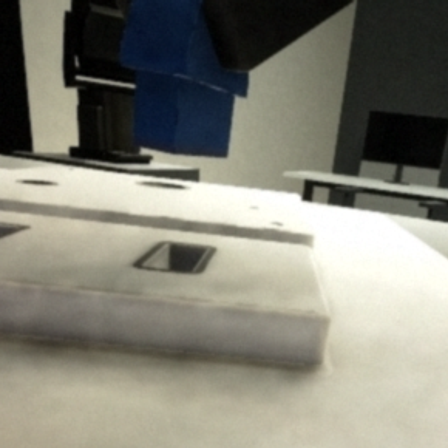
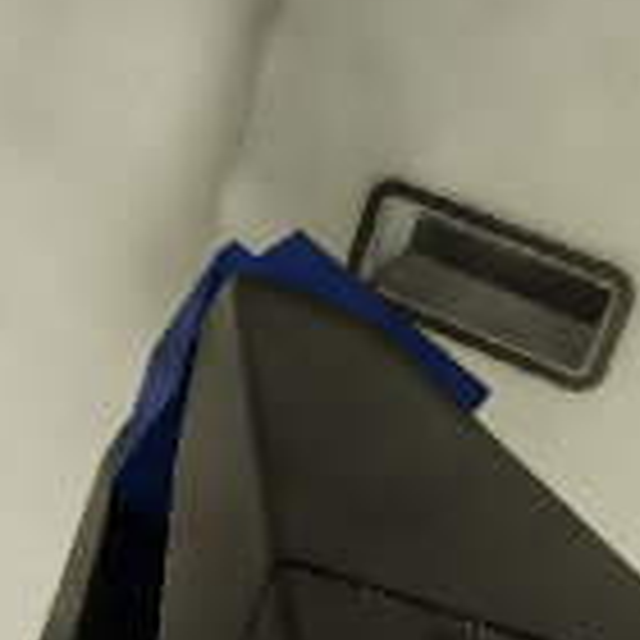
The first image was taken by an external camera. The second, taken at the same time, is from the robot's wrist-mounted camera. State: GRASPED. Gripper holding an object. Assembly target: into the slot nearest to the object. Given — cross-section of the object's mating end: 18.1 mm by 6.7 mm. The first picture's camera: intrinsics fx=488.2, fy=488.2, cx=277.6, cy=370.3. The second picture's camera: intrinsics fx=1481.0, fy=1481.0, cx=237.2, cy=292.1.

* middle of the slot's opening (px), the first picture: [178, 255]
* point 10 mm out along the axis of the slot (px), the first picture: [180, 196]
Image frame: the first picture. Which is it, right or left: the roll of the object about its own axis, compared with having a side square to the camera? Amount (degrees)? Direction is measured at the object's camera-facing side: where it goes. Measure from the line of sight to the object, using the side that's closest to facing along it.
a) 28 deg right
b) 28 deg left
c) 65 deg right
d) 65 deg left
b
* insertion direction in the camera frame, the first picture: [-0.11, 0.90, 0.42]
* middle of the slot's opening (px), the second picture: [483, 284]
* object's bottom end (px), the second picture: [369, 340]
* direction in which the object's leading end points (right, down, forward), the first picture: [-0.17, 0.89, 0.42]
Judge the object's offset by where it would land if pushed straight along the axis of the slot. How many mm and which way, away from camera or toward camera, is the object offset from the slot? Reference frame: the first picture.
3.4 mm toward the camera.
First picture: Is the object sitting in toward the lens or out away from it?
in
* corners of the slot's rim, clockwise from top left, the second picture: [388, 198], [613, 289], [580, 373], [362, 280]
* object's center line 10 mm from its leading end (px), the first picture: [190, 79]
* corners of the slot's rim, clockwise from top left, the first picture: [143, 265], [168, 243], [208, 247], [191, 271]
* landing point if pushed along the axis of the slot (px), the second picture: [443, 280]
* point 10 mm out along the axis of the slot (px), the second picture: [444, 319]
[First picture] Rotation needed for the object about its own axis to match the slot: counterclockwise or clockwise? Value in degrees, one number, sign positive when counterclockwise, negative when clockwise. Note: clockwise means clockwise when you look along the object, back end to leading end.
18
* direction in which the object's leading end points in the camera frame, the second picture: [0.46, -0.32, 0.83]
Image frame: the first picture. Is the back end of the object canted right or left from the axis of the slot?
right
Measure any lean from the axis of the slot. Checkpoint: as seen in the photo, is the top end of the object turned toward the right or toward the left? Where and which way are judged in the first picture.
right
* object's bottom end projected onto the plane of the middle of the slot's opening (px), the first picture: [181, 260]
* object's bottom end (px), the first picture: [184, 152]
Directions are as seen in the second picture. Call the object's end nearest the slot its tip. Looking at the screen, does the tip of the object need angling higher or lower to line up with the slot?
Lower
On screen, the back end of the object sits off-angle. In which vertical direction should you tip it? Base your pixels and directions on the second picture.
Up
